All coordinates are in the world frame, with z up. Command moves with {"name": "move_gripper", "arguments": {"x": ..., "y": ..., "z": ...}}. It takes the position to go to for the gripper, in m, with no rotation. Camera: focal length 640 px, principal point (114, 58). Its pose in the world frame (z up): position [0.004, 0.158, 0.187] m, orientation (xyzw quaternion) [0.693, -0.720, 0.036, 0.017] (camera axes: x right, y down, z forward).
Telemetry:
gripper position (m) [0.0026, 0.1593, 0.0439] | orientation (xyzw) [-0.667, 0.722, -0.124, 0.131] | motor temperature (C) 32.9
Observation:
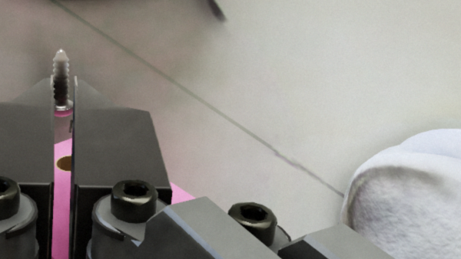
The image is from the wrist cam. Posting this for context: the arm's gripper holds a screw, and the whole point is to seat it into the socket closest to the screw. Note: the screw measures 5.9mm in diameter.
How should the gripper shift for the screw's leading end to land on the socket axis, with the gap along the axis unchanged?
{"name": "move_gripper", "arguments": {"x": 0.0042, "y": 0.1573, "z": 0.0402}}
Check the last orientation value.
[-0.667, 0.722, -0.124, 0.131]
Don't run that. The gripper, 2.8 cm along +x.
{"name": "move_gripper", "arguments": {"x": 0.0306, "y": 0.1593, "z": 0.0439}}
